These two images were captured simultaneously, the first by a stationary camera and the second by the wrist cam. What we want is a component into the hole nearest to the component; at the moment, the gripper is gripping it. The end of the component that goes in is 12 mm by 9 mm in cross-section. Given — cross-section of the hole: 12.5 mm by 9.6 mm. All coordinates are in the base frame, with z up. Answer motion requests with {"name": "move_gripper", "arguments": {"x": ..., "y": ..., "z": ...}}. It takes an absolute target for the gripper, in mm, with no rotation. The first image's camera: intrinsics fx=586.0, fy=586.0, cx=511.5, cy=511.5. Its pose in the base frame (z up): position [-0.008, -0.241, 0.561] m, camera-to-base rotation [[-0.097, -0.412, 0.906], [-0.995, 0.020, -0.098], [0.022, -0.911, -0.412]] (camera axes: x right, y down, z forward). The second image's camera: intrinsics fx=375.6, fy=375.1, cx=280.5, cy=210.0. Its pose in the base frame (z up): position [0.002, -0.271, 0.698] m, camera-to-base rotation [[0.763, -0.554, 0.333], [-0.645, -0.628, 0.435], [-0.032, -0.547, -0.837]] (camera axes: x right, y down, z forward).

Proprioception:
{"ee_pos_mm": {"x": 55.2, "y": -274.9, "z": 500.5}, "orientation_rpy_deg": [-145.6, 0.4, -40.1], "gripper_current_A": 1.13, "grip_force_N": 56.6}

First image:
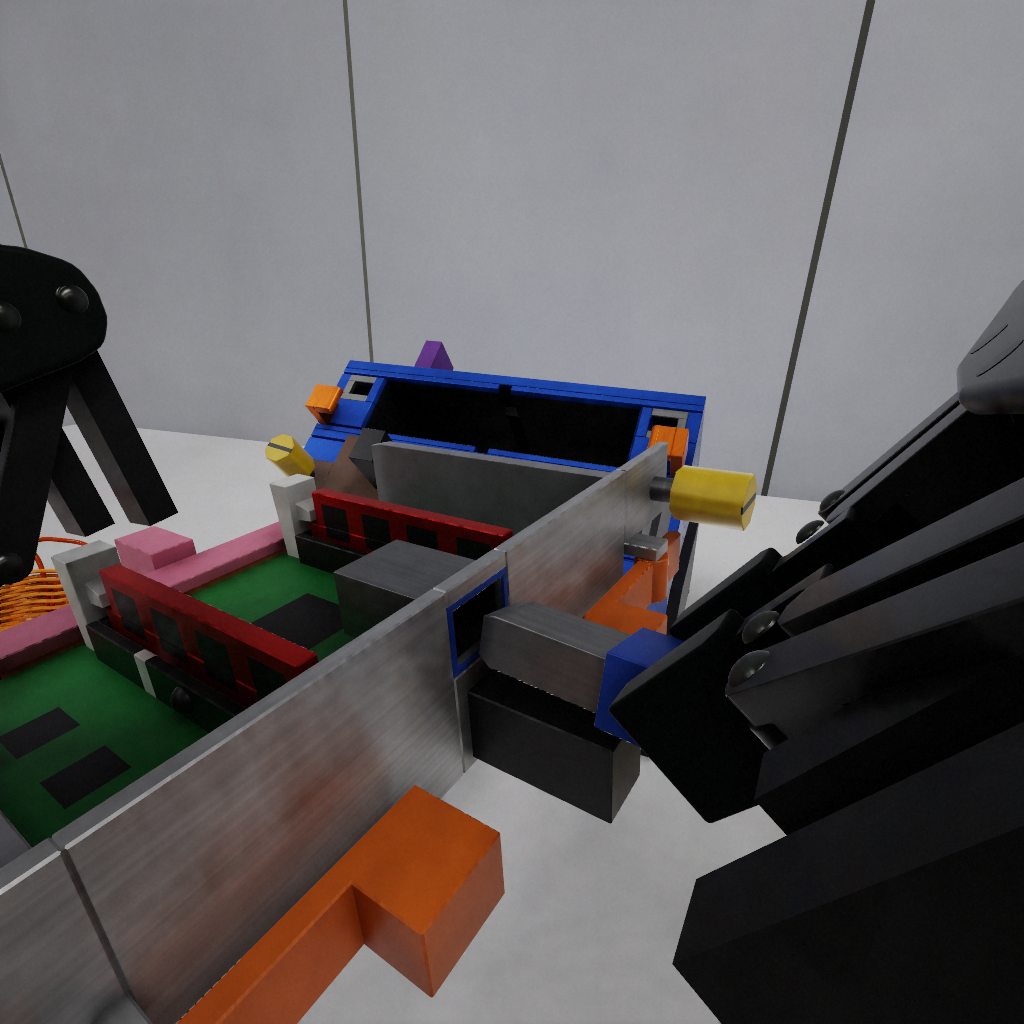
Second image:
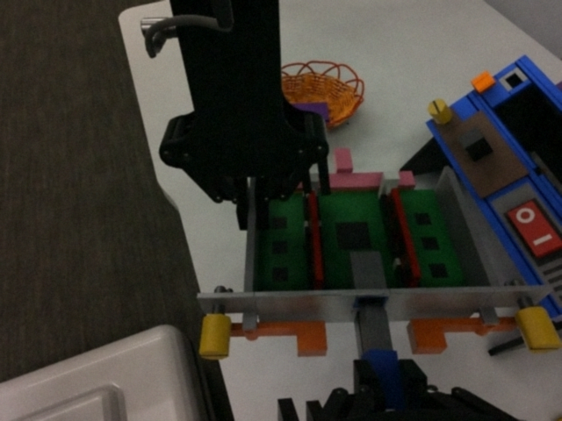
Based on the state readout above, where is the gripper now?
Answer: {"x": 55.2, "y": -274.9, "z": 500.5}
